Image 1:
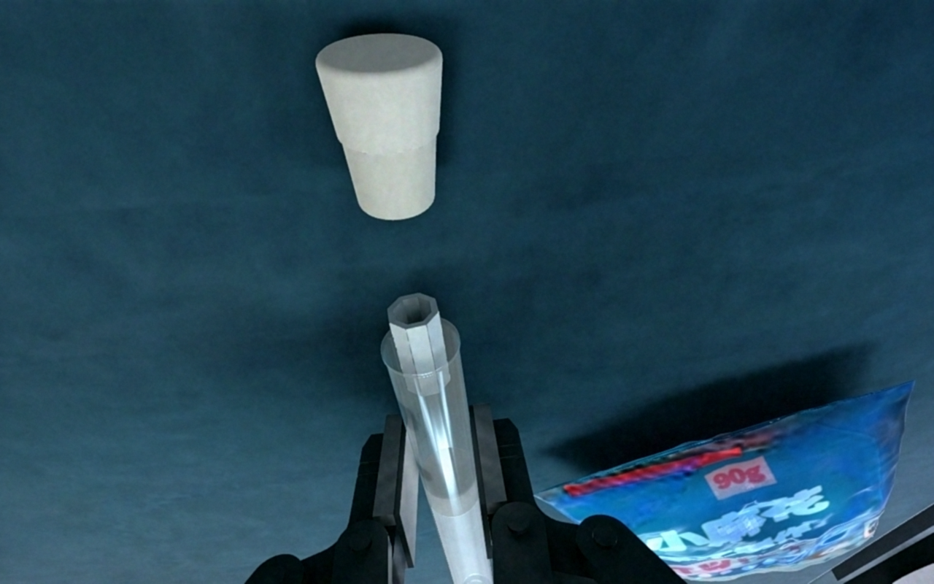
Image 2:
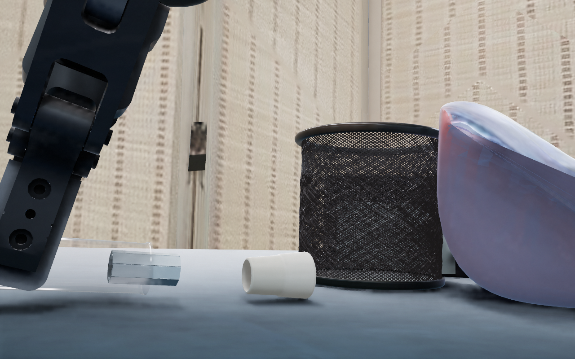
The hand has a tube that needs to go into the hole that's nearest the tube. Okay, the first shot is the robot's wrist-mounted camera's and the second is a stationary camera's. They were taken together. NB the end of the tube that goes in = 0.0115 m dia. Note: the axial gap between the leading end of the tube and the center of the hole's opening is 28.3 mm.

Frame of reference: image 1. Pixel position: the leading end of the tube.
(412, 310)
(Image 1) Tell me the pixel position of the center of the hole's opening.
(397, 199)
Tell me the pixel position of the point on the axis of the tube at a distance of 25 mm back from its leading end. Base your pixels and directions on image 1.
(428, 379)
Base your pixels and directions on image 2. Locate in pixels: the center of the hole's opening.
(246, 275)
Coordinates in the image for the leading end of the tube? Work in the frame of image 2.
(176, 269)
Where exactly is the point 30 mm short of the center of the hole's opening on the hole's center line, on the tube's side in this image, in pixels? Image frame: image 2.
(171, 276)
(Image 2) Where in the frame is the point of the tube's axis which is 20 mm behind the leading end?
(122, 267)
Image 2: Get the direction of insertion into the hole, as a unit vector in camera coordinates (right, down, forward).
[0.93, 0.06, 0.37]
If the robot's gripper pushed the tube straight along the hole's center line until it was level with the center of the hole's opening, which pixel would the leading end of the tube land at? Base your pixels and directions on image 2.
(247, 269)
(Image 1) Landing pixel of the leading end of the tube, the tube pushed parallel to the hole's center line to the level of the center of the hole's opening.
(400, 206)
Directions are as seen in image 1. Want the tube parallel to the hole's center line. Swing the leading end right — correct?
yes
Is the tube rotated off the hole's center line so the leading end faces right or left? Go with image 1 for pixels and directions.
left
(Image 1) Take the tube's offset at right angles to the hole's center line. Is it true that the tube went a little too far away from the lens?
No
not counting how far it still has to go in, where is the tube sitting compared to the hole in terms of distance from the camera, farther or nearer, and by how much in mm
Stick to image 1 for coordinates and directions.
nearer, 2.6 mm
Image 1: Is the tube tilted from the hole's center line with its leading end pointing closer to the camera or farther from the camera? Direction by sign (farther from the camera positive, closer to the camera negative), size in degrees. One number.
3.8
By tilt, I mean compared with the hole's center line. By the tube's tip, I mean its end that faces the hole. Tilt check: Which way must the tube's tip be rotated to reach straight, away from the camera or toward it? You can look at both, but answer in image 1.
The tip must be rotated 3.8° toward the camera.
